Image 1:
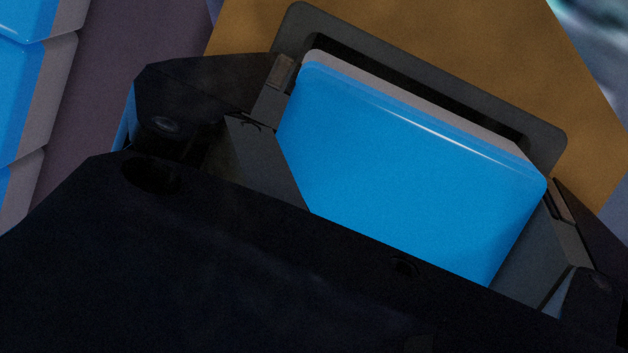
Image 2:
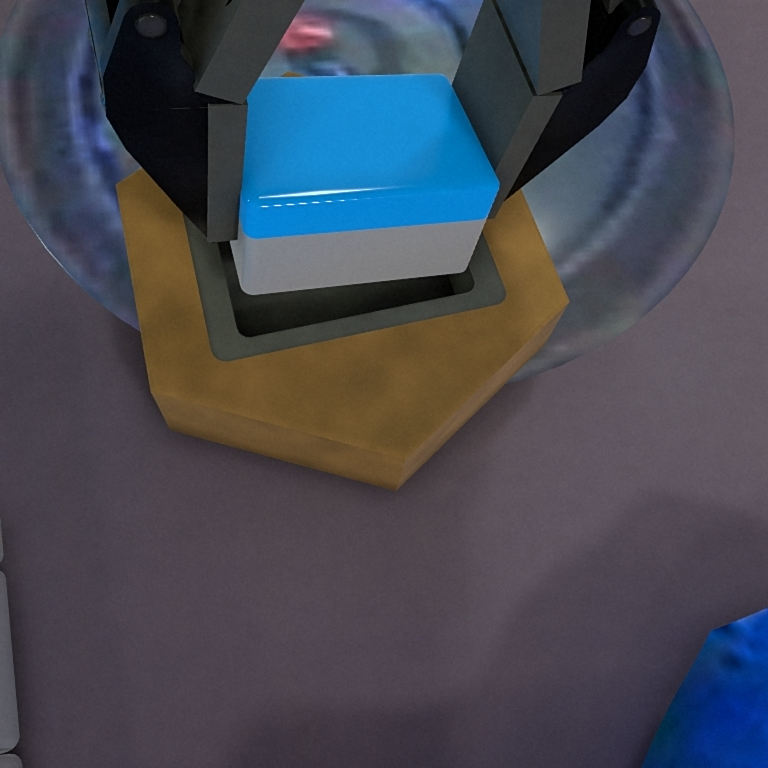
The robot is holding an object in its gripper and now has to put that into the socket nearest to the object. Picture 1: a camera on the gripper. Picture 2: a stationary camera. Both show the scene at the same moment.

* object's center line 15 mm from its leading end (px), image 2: [349, 175]
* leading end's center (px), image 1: [379, 167]
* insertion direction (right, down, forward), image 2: [-0.07, 0.41, 0.91]
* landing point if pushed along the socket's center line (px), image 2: [339, 239]
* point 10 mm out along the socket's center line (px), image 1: [376, 174]
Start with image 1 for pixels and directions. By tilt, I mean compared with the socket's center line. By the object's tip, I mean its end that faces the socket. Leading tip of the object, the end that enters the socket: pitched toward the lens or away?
Away
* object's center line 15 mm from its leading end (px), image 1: [382, 188]
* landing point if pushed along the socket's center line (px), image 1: [382, 159]
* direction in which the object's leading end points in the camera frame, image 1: [0.04, -0.30, 0.95]
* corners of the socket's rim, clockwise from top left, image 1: [310, 27], [536, 140], [447, 283], [243, 178]
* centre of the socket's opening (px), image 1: [381, 160]
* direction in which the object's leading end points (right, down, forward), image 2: [-0.18, 0.53, 0.83]
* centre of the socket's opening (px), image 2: [339, 240]
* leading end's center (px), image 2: [340, 225]
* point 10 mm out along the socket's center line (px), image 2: [340, 214]
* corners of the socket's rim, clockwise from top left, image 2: [206, 192], [426, 155], [477, 290], [239, 339]
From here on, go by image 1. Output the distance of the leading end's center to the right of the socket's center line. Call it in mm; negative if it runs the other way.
0.1
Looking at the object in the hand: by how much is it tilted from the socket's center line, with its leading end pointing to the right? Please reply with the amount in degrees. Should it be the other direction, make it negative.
-9
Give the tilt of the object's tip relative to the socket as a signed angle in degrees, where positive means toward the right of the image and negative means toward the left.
-9°
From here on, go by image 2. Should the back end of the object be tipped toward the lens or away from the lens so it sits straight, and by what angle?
Toward the lens, 8°
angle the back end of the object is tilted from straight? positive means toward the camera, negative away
-8°
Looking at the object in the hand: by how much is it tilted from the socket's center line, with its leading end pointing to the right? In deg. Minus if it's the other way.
-6
